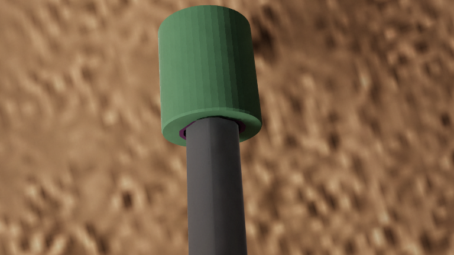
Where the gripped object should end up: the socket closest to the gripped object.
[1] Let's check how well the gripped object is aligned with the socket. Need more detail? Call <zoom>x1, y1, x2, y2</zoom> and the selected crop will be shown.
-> <zoom>110, 55, 310, 255</zoom>
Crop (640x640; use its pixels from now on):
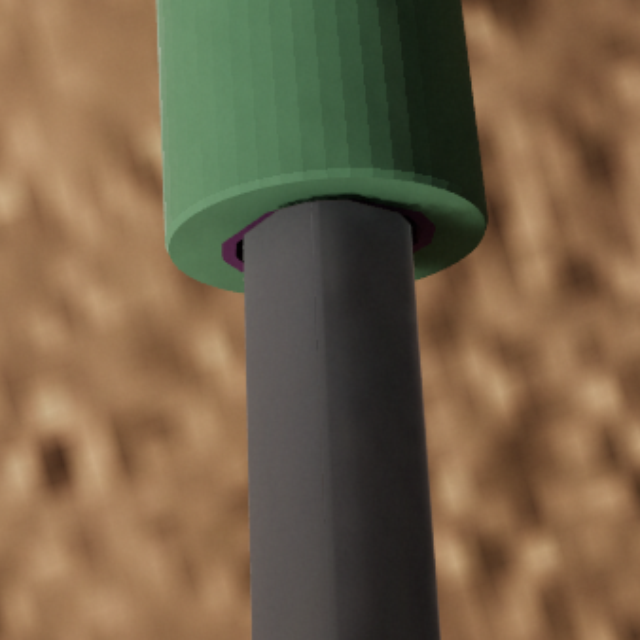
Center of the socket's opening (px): (328, 243)
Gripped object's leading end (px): (326, 237)
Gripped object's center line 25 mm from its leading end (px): (342, 576)
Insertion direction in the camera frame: [-0.09, -0.92, 0.37]
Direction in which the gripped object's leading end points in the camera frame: [-0.06, -0.91, 0.42]
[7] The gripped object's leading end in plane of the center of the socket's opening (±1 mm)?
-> Yes
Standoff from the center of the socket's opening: 1 mm
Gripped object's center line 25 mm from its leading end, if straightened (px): (354, 578)
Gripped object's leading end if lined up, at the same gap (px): (328, 253)
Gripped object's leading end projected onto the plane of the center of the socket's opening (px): (325, 227)
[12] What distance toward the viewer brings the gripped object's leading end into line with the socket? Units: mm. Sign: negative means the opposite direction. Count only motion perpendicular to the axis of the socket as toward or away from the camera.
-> -3
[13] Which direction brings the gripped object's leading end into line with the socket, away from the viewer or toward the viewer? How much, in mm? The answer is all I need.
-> Away, 3 mm
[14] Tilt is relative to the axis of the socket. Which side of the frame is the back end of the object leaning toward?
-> Left
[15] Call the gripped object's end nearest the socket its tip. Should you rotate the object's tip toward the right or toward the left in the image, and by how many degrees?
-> Toward the left, 2°
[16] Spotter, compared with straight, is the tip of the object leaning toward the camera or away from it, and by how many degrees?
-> Away from the camera, 3°
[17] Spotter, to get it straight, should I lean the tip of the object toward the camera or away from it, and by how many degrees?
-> Toward the camera, 3°
